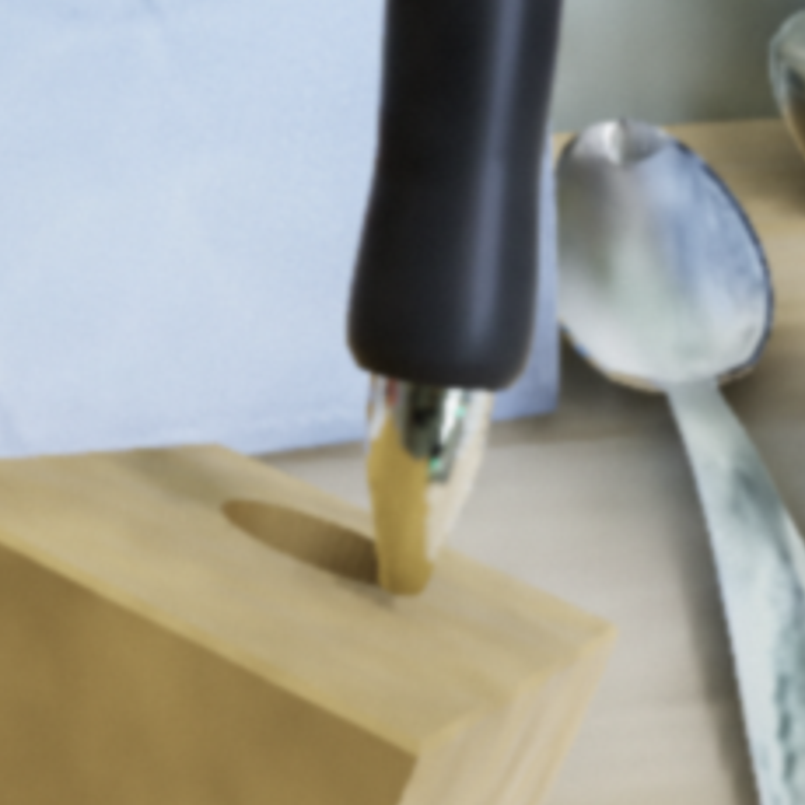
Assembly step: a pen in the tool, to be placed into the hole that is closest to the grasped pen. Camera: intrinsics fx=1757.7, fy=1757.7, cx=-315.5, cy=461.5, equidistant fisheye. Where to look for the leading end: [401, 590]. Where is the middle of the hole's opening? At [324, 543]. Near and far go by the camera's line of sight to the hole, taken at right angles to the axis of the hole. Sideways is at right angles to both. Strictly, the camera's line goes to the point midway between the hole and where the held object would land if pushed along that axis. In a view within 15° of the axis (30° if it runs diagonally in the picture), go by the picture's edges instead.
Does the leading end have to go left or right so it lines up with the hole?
left

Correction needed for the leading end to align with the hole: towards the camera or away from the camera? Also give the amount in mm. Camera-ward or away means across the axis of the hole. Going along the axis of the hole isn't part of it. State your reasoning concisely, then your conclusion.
Leading end at [401, 590], hole at [324, 543]
Gap along the axis ≈ 1.2 mm
Pushed straight in, it lands at [394, 607]
Its miss has a component of 34.6 px towards the camera
Scale that way ≈ 3.32 px/mm
Offset = 34.6 / 3.32 = 10.4 mm
Final answer: away, 10.4 mm

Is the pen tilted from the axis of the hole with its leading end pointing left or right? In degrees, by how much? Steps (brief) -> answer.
Leading end at [401, 590]
30 mm back along its center line: [462, 119]
If it were straight, that would be at [556, 142]
The difference has a component of 95.8 px left
At about 15.96 px/mm, that's 95.8 / 15.96 = 6.0 mm
Its back end leans asin(6.0 / 30) = 12° that way, so its leading end points right
Final answer: right, 12°

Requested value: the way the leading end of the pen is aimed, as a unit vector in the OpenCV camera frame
[-0.06, 0.97, 0.22]

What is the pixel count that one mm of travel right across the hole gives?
14.0

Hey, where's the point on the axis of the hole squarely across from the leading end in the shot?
[329, 527]
